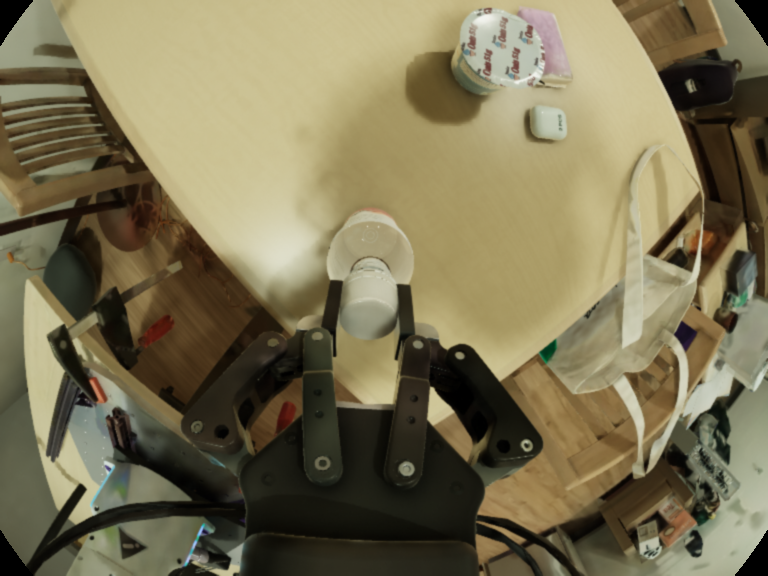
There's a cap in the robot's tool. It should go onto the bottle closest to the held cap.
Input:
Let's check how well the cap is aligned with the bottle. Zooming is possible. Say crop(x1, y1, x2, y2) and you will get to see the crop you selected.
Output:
crop(320, 260, 420, 360)
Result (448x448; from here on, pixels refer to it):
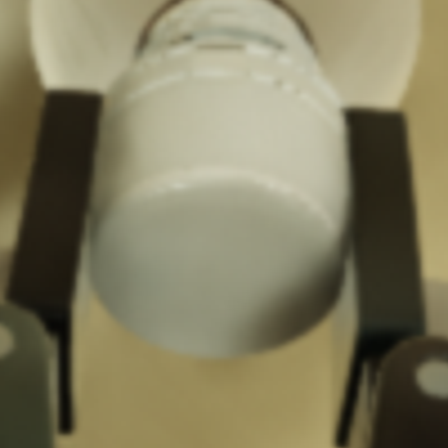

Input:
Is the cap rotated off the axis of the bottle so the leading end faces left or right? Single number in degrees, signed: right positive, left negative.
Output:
1.7

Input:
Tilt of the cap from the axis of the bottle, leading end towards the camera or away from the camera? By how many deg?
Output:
towards, 20.3°

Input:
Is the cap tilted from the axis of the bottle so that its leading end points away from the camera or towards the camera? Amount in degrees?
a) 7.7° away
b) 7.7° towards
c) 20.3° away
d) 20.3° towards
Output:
d
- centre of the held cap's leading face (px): (222, 142)
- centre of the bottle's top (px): (225, 121)
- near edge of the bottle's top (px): (225, 25)
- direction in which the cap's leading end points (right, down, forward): [0.00, -0.62, 0.78]
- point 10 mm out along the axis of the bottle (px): (225, 146)
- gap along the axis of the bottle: 6.8 mm
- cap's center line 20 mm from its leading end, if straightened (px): (222, 201)
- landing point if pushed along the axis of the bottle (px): (223, 125)
